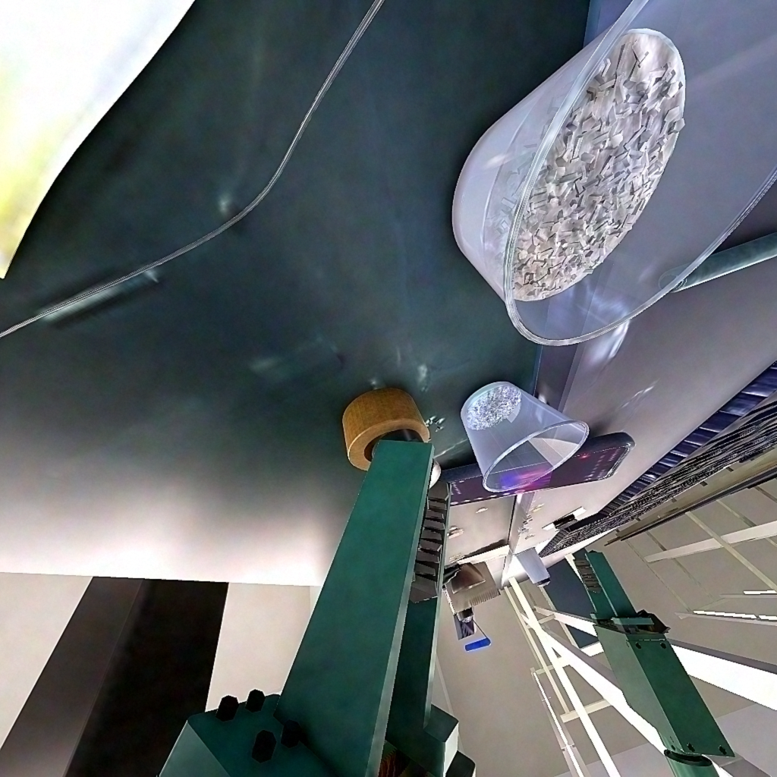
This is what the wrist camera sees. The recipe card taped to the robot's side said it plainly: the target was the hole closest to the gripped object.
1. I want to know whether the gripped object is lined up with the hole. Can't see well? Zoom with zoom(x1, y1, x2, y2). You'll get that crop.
zoom(340, 380, 440, 480)
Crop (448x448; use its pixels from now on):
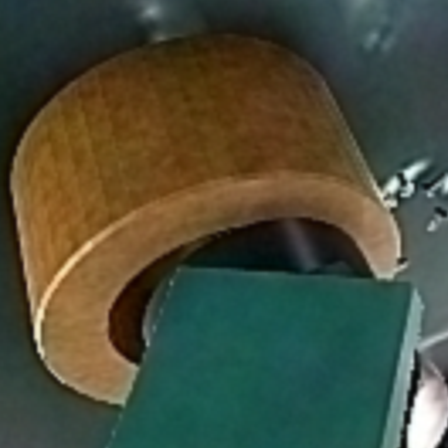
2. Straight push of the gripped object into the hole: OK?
No. Swing the gripped object's back end 3° to the left and 5° further from the camera, pivoting on its leading end. Shift the gripped object 3.6 mm to the left and 2.8 mm further from the camera. Then slide it straight in.
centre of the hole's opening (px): (225, 303)
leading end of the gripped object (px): (254, 297)
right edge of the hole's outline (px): (338, 263)
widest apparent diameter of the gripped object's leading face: 233 px
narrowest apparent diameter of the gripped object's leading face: 143 px
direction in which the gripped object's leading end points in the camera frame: [-0.29, -0.57, 0.77]
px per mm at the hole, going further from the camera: 4.4
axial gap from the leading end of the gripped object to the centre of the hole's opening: 2.2 mm
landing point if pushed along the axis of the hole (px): (249, 282)
